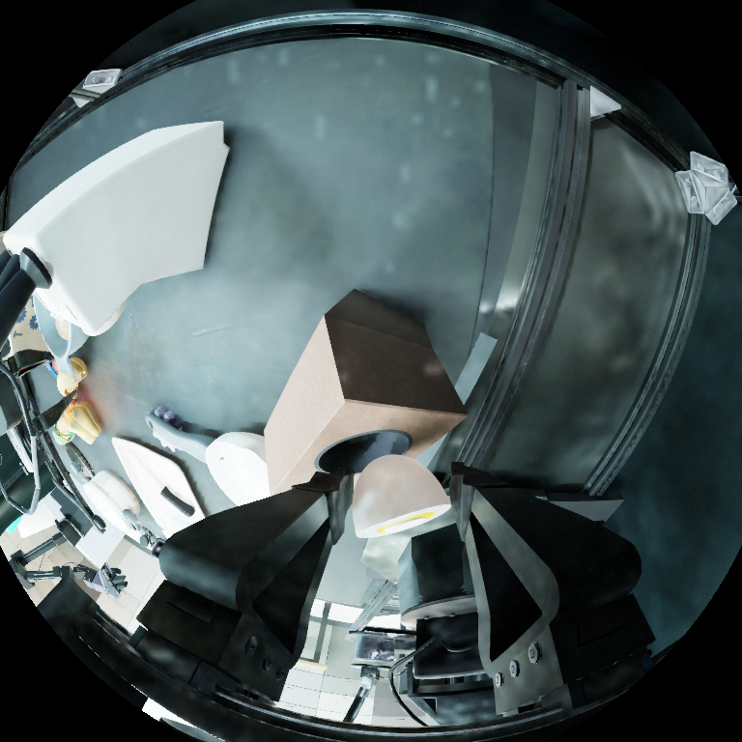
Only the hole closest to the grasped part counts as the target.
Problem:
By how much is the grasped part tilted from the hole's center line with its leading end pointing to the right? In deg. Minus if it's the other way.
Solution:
0
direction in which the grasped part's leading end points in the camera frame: [-0.26, -0.72, 0.64]
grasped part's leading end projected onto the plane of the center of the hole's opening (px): (380, 451)
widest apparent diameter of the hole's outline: 93 px
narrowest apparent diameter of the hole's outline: 36 px
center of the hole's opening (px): (364, 455)
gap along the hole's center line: 0.36 cm
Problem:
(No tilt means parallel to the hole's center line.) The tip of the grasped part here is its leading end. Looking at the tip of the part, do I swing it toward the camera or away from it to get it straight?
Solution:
Toward
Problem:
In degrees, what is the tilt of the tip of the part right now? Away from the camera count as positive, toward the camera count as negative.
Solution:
+2°
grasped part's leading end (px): (383, 458)
